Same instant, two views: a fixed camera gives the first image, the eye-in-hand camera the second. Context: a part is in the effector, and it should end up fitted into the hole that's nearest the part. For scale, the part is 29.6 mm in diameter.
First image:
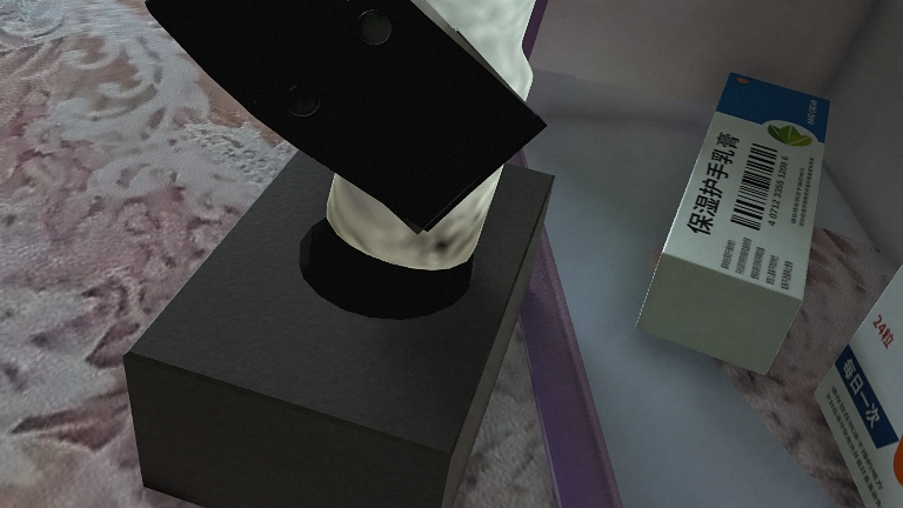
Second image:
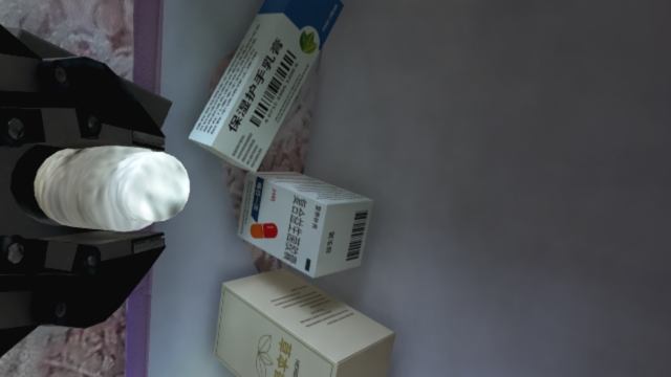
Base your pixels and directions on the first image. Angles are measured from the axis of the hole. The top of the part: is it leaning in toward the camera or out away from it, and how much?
Out away from the camera, 16 degrees
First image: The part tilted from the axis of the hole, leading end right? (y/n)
No
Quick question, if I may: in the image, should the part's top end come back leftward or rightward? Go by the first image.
It should come back 10° leftward.
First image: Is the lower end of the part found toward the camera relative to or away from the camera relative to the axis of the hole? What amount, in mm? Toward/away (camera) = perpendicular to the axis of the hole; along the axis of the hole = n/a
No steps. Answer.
Toward, 0.5 mm
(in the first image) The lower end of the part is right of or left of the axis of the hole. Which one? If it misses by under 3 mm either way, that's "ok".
ok
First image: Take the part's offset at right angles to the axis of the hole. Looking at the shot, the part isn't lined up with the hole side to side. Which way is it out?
Right
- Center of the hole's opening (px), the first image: (387, 257)
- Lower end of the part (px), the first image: (397, 238)
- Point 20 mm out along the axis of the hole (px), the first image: (396, 174)
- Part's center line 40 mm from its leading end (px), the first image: (457, 38)
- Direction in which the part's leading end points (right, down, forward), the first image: [-0.29, 0.88, 0.38]
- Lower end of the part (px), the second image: (75, 187)
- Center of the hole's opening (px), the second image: (66, 182)
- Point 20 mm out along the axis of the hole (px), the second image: (82, 196)
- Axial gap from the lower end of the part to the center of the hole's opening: 5.5 mm
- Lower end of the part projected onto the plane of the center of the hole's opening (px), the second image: (71, 183)
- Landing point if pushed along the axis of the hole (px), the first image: (395, 260)
